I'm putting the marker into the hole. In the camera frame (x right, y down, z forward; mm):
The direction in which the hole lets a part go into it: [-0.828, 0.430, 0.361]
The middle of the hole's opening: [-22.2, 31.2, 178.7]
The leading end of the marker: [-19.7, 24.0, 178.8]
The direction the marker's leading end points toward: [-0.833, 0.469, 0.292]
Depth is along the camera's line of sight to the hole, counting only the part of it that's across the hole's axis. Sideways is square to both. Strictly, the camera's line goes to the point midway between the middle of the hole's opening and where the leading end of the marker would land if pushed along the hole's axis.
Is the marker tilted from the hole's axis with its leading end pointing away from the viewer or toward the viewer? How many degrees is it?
4° toward

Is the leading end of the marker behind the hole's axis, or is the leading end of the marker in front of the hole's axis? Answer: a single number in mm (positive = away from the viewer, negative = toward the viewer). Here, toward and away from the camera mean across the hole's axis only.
1.5

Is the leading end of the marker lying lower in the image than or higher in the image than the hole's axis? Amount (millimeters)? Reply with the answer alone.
5.4 mm higher

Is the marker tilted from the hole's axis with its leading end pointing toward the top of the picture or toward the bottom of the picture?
Down
